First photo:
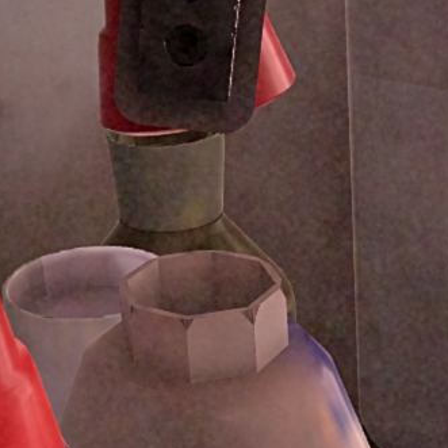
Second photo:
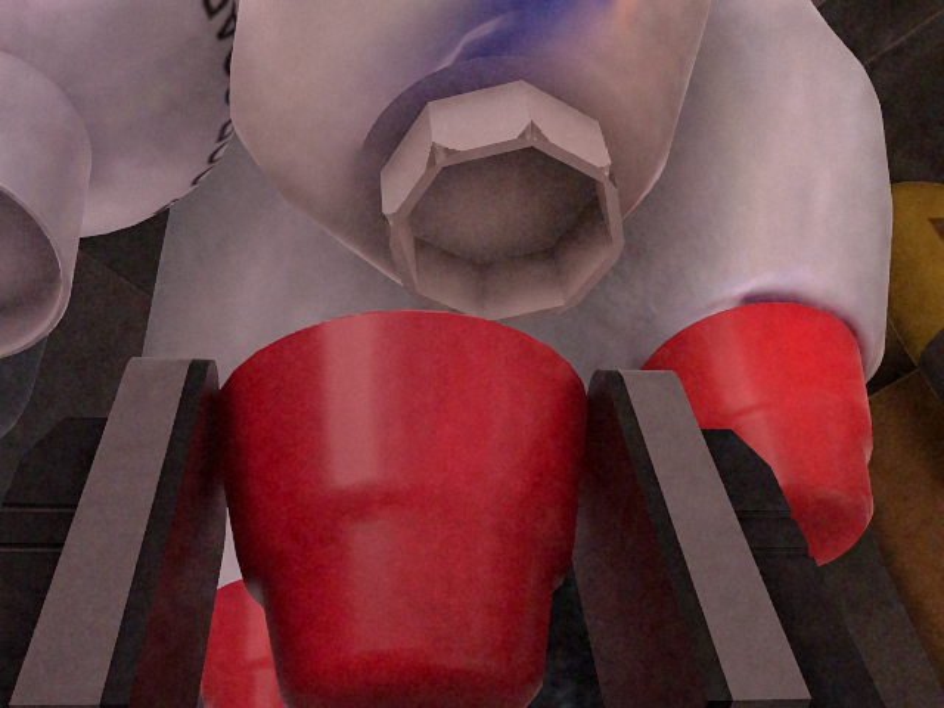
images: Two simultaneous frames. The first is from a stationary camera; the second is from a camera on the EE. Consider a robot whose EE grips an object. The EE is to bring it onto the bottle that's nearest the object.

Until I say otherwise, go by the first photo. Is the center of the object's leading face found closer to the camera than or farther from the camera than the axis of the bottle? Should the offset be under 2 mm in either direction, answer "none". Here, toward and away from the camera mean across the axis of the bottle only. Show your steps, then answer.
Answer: The first photo: leading end at (197,102), bottle at (200,282)
The second photo: leading end at (403,417), bottle at (508,240)
Let g be the gap along the axis, d the offset away from the first photo's camera, and s the offset to the right in the first photo
s ≈ 1.7 mm
In the first photo it looks 31.2 mm out along the axis: 0.91 g + 0.42 d = 31.2
In the second photo it looks -12.9 mm across the axis (right is positive): -0.98 d + 0.17 s = -12.9
Solving: g = 28.1 mm, d = 13.5 mm
Answer: Farther
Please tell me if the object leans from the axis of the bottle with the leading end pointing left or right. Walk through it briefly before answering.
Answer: Leading end at (197,102)
10 mm back along its center line: (184,48)
If it were straight, that would be at (194,47)
The difference has a component of 9.6 px left
At about 5.77 px/mm, that's 9.6 / 5.77 = 1.7 mm
Its tail end leans asin(1.7 / 10) = 10° that way, so its leading end points right
Answer: Right
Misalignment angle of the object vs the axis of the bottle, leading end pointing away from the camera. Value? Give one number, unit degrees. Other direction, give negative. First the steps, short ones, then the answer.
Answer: Leading end at (197,102)
10 mm back along its center line: (184,48)
If it were straight, that would be at (194,47)
The difference has a component of 0.3 px farther from the camera
At about 1.34 px/mm, that's 0.3 / 1.34 = 0.2 mm
Its tail end leans asin(0.2 / 10) = 1° that way, so its leading end points closer to the camera
Answer: -1
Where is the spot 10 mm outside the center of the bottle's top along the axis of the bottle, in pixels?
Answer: (196,227)
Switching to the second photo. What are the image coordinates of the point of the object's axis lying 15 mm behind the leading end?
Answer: (408,564)
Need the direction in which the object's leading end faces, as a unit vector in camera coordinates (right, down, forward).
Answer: [-0.07, -0.81, 0.59]
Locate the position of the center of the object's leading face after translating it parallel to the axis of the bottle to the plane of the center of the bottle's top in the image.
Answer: (391,235)
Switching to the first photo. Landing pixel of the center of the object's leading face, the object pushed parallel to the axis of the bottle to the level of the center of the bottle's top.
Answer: (207,250)
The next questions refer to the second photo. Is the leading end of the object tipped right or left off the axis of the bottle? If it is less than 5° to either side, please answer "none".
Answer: none
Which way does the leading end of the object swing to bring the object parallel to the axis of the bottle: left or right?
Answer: Left
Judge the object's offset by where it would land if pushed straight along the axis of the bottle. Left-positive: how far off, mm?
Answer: 13.2 mm
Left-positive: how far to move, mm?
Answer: -13.2 mm
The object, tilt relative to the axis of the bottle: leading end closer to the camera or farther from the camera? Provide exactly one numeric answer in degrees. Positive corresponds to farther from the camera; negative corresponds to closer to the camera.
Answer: -9
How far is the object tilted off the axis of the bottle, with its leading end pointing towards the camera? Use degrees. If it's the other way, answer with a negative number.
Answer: +9
